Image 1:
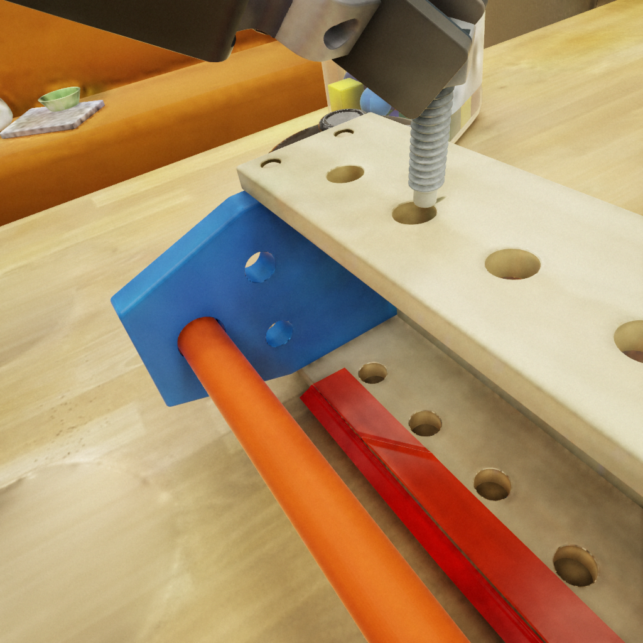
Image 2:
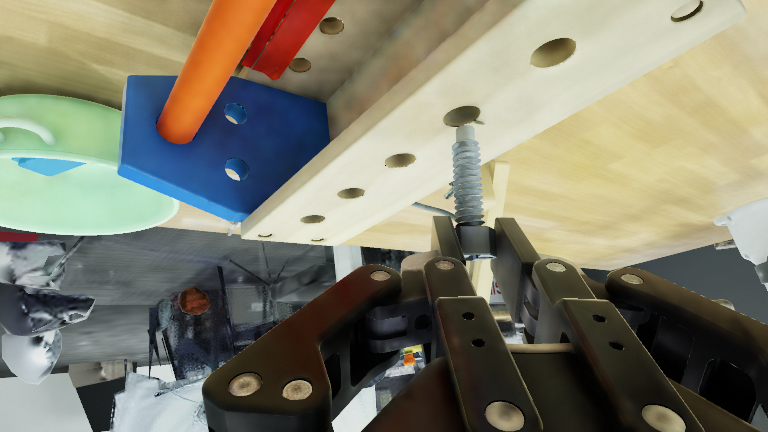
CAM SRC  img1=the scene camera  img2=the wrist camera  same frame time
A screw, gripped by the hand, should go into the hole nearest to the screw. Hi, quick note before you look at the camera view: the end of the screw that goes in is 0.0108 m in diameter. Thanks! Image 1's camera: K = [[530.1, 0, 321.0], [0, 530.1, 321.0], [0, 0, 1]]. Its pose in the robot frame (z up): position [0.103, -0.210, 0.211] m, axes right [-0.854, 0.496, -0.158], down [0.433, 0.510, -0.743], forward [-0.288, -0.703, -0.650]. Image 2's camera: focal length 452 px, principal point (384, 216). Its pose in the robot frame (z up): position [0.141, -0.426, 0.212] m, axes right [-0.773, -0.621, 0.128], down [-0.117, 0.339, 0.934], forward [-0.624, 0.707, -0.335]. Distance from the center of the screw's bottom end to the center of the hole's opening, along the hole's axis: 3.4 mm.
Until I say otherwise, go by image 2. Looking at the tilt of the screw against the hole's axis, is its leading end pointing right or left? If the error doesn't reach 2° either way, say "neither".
right
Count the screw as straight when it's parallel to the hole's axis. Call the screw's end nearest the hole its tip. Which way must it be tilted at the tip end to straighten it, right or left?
left
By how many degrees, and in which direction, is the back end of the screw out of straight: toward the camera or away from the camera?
5°, away from the camera
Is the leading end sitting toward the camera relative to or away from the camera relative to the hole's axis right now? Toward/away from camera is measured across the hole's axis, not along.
away
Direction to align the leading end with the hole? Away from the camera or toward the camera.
toward
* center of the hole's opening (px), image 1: (414, 212)
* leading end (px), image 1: (424, 201)
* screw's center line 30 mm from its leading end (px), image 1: (431, 112)
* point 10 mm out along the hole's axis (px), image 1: (412, 183)
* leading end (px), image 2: (464, 128)
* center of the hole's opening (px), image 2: (462, 116)
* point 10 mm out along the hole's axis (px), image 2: (466, 139)
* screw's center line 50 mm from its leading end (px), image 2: (471, 254)
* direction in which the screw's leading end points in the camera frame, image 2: [-0.01, -0.97, 0.22]
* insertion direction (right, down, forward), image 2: [-0.13, -0.93, 0.33]
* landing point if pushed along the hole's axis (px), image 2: (463, 120)
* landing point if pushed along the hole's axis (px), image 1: (424, 211)
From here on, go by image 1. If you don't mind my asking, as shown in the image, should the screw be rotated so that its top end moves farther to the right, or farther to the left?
Its top end should move 5° farther to the left.
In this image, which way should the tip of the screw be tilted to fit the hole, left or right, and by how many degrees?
Right, 5 degrees
